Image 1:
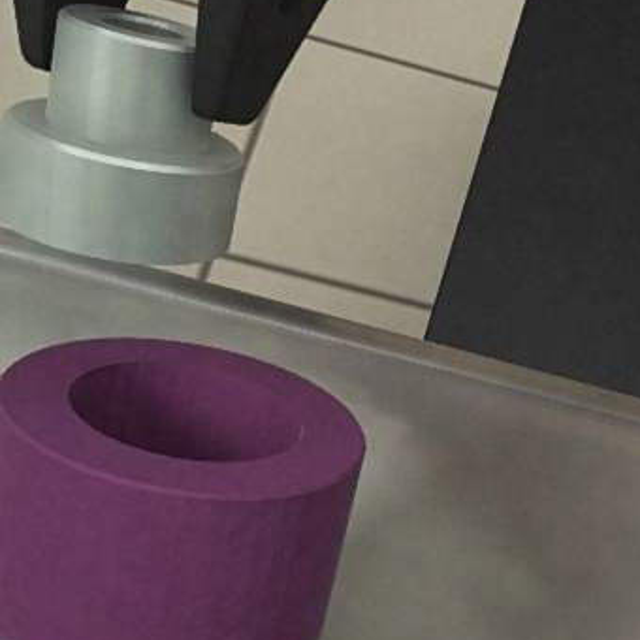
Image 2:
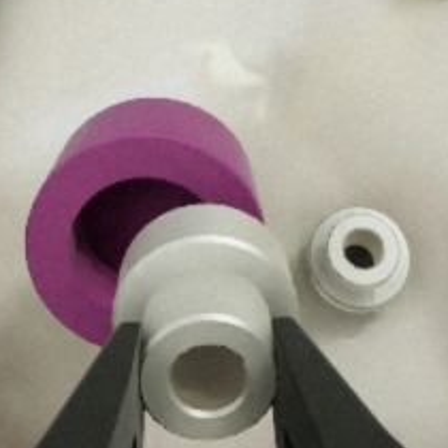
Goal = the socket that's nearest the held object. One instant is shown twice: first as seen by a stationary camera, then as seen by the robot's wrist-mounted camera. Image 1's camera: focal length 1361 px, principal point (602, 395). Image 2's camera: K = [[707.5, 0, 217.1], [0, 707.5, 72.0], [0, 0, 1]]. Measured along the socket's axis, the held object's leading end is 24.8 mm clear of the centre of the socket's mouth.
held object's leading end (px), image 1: (114, 224)
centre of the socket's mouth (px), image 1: (189, 408)
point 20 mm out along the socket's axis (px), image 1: (214, 275)
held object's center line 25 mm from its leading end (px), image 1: (143, 33)
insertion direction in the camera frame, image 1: [-0.27, 0.90, 0.34]
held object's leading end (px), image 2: (204, 283)
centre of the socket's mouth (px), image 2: (145, 249)
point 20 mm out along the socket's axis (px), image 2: (138, 301)
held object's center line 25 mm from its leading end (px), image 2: (208, 376)
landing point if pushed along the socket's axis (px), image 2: (203, 221)
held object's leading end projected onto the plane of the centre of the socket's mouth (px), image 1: (87, 395)

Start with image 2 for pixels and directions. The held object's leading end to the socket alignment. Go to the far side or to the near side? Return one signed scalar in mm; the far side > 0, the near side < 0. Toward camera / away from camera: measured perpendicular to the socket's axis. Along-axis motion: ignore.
7

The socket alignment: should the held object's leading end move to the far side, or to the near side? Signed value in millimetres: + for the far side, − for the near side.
7

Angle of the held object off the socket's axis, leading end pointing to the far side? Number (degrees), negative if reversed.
0
